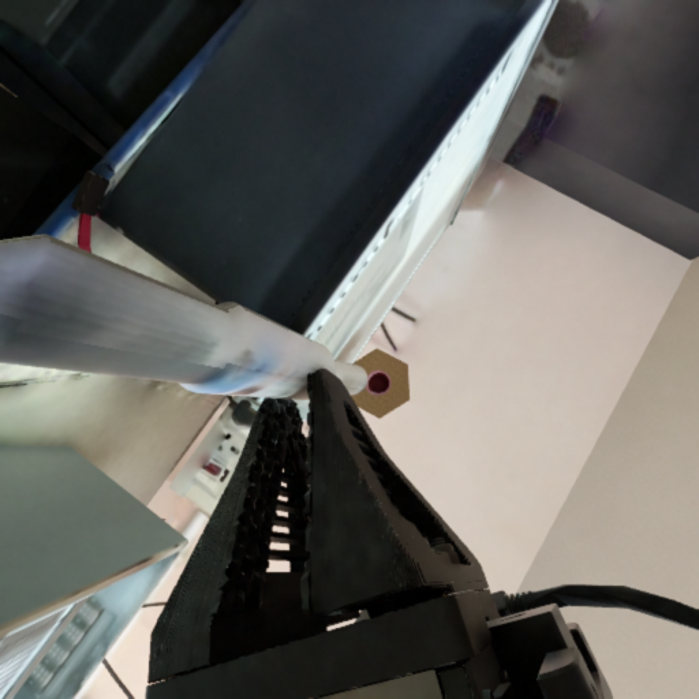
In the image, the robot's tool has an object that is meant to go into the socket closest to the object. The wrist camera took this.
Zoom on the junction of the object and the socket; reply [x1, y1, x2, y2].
[300, 300, 440, 440]
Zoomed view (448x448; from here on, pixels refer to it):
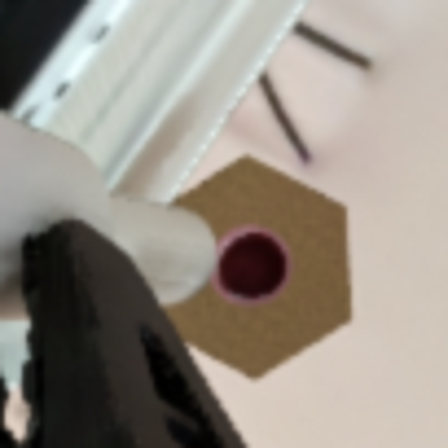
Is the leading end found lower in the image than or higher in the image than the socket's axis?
Higher
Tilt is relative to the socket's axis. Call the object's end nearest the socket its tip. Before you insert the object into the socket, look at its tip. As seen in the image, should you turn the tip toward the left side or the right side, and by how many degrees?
The left side, 14 degrees
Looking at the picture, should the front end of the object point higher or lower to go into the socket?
higher
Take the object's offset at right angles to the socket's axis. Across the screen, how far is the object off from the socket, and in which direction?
7.0 mm to the left
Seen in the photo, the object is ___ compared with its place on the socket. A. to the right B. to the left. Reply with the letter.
B
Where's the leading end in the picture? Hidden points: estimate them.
x=168, y=255
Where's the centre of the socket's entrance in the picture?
x=250, y=266
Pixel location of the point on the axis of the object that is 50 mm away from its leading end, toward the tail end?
x=25, y=218
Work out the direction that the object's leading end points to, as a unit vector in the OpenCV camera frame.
[0.36, 0.17, 0.92]
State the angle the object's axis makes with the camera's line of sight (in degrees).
21°
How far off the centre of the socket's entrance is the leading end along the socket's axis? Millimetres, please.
Hard to tell from nearly end-on: roughly 125 to 159 mm. A side view would help.
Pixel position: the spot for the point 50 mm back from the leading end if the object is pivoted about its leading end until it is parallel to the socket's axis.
x=121, y=252
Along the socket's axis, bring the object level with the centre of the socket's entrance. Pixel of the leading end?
x=224, y=259
